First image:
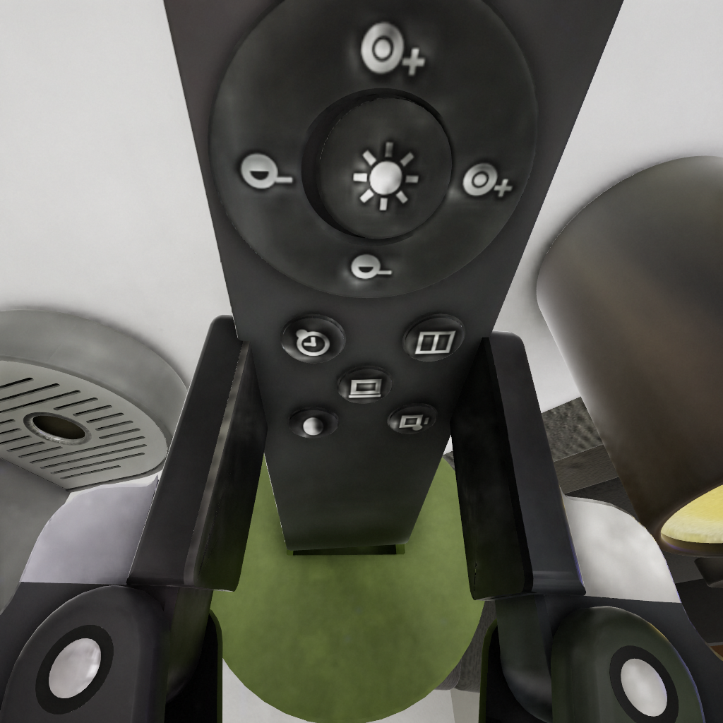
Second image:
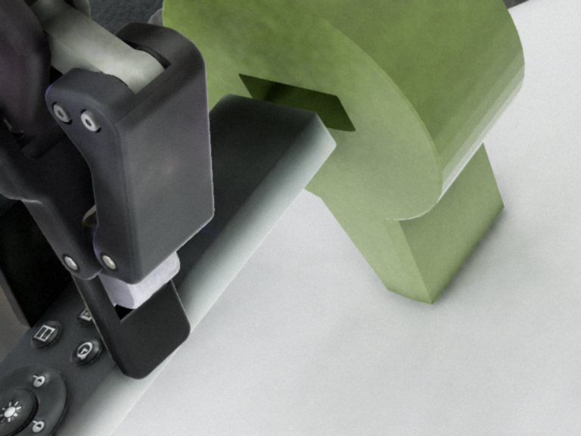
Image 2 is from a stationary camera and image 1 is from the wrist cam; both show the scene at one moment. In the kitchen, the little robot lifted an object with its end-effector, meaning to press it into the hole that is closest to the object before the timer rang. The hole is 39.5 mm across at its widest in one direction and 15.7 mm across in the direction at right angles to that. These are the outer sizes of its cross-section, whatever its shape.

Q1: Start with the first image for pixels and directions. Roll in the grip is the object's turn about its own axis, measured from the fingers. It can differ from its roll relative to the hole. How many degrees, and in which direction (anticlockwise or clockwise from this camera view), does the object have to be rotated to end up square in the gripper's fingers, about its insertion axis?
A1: 5°, clockwise

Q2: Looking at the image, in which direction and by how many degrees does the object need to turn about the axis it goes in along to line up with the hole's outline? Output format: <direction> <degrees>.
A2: clockwise 3
